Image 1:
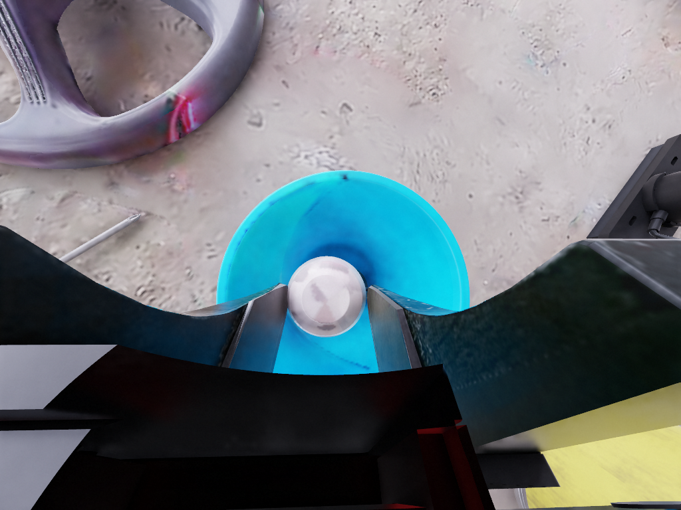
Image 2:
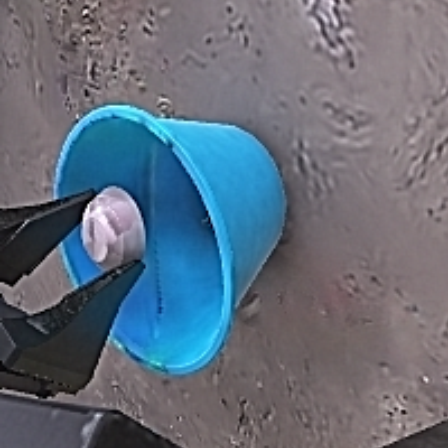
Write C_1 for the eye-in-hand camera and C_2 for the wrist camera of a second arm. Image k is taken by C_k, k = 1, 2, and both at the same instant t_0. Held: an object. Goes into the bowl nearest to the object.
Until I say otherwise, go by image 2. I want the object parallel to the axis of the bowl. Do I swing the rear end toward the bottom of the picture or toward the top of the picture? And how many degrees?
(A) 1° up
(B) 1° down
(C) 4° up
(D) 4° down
D
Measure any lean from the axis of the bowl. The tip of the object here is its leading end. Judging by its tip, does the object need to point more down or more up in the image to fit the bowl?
up
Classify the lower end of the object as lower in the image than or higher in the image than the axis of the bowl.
higher
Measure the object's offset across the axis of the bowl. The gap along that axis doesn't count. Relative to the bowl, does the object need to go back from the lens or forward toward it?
Forward toward the lens, 8.6 mm.
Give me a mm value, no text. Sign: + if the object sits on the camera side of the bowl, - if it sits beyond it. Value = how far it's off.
-8.6
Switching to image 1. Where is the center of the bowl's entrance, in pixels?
(348, 291)
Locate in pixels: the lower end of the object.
(326, 295)
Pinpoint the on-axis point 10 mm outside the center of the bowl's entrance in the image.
(350, 293)
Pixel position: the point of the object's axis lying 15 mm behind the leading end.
(325, 297)
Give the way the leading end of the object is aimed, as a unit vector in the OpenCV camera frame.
[-0.04, 0.12, 0.99]
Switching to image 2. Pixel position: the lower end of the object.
(119, 229)
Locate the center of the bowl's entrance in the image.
(149, 238)
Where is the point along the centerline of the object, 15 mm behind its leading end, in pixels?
(102, 236)
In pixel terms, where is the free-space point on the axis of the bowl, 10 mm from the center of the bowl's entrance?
(138, 244)
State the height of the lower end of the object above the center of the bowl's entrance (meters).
0.0129
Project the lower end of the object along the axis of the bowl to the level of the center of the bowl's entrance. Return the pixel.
(133, 222)
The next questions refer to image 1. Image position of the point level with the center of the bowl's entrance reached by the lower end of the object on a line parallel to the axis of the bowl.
(325, 293)
